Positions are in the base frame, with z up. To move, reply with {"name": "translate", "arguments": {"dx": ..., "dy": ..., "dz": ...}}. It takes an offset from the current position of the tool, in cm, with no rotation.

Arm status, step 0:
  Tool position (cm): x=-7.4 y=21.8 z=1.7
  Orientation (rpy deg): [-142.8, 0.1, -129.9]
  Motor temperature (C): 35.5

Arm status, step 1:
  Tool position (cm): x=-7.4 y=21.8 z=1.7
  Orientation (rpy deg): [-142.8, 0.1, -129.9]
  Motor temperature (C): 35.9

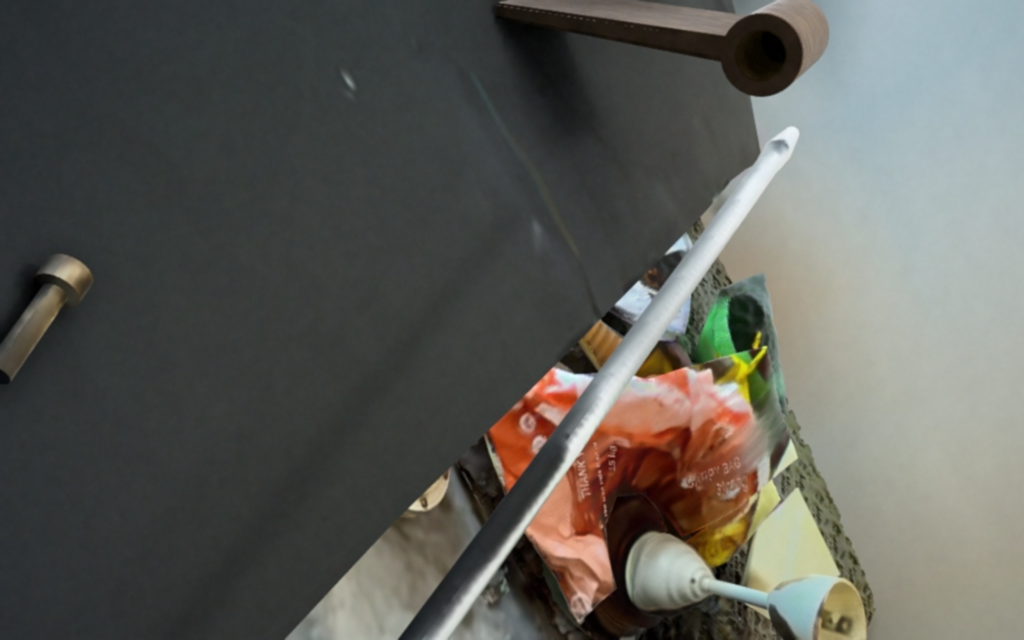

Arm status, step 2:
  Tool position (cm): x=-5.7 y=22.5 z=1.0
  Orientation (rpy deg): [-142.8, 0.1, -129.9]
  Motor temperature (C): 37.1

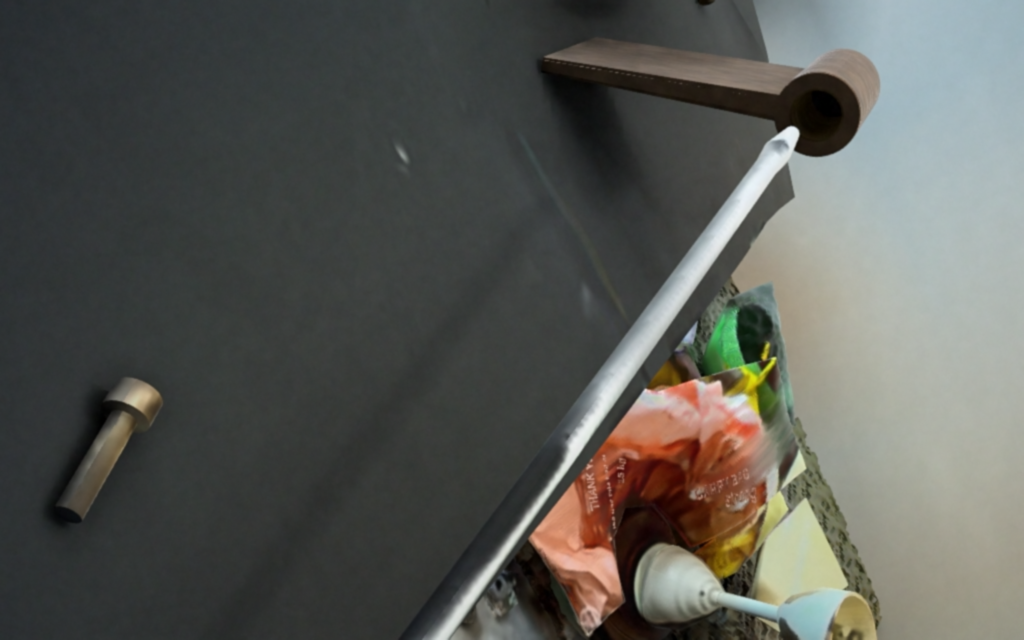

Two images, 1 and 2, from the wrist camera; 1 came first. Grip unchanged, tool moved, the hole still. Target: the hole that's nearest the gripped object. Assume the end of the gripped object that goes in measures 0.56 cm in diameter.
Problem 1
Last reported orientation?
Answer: [-142.8, 0.1, -129.9]
